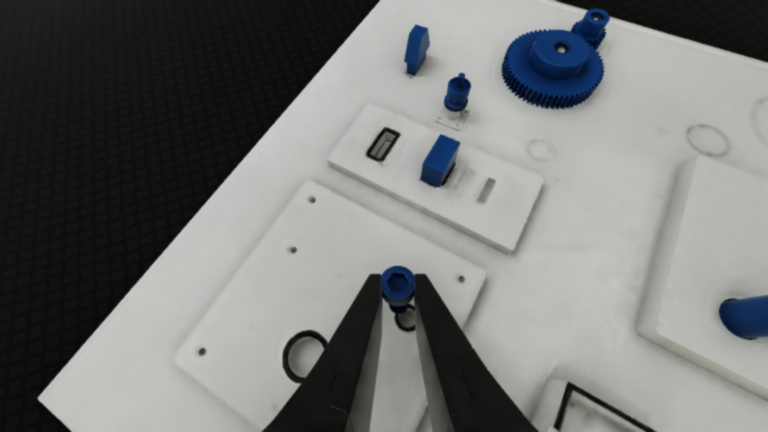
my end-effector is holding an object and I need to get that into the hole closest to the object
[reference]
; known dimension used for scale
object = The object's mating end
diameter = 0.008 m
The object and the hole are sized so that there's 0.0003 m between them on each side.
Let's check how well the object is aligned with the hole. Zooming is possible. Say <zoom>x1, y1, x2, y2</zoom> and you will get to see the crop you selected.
<zoom>340, 260, 440, 360</zoom>
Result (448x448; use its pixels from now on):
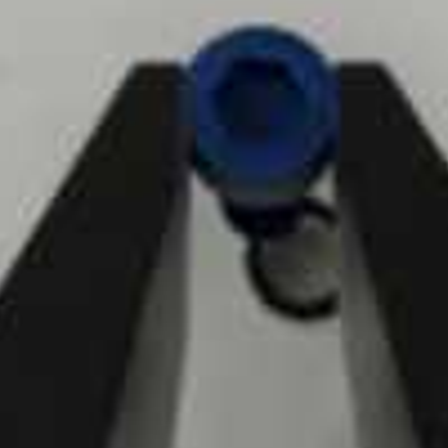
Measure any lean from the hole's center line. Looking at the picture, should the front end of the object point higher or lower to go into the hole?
higher
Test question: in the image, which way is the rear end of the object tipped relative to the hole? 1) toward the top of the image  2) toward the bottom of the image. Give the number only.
1
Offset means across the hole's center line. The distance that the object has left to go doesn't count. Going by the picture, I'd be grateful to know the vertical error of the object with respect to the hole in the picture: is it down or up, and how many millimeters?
Up, 3 mm
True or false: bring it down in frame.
True
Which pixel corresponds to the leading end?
(263, 200)
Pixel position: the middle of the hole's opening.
(303, 258)
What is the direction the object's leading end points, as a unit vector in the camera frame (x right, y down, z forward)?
[0.05, 0.52, 0.85]
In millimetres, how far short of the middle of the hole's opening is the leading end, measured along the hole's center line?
Hard to tell from nearly end-on: about 11 to 28 mm. A look from the side would settle it.
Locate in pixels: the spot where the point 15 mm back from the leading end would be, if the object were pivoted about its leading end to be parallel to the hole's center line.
(263, 175)
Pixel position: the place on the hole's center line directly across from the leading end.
(308, 236)
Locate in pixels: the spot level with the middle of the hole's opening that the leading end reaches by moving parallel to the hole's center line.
(263, 226)
